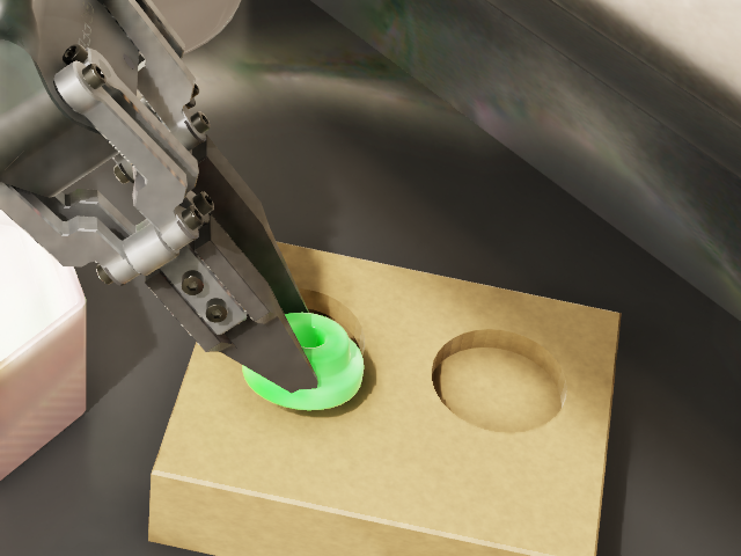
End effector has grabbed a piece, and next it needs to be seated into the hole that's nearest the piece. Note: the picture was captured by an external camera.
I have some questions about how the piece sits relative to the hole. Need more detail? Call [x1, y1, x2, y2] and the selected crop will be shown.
[140, 190, 490, 540]
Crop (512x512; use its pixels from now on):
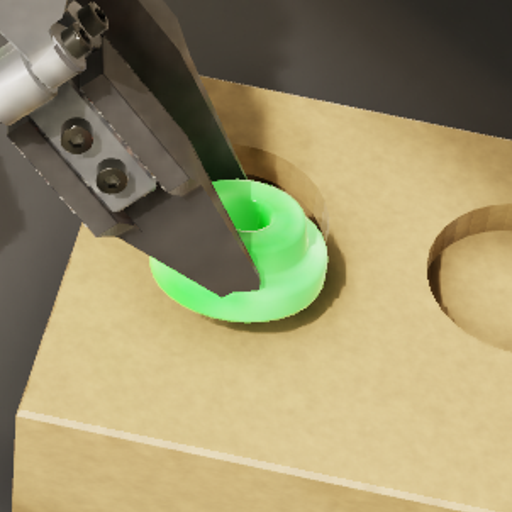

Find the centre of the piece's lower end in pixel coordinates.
(236, 270)

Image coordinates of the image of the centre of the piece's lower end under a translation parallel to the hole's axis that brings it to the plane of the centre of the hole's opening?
(234, 288)

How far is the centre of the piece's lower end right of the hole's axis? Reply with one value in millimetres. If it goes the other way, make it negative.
3

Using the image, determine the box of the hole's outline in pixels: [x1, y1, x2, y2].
[131, 144, 329, 290]

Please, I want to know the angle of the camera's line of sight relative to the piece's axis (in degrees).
54.0°

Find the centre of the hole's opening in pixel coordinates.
(230, 215)

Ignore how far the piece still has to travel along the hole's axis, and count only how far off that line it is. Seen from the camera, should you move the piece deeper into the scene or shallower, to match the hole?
Deeper

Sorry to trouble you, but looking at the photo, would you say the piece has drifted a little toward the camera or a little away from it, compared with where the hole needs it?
toward

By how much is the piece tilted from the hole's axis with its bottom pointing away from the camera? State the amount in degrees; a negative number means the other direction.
-12.3

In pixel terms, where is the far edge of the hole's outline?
(239, 144)

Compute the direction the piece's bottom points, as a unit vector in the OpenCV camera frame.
[-0.14, 0.83, 0.54]

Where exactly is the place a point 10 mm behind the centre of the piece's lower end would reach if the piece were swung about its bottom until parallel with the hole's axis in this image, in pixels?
(241, 234)
